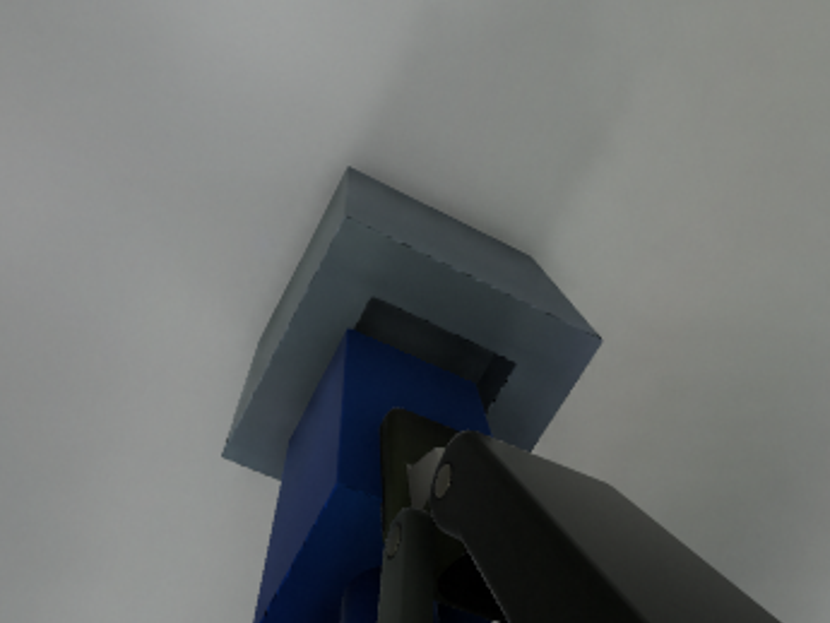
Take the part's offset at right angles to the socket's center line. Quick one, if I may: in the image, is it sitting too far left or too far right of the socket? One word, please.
left
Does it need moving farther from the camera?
No.
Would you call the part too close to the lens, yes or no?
No
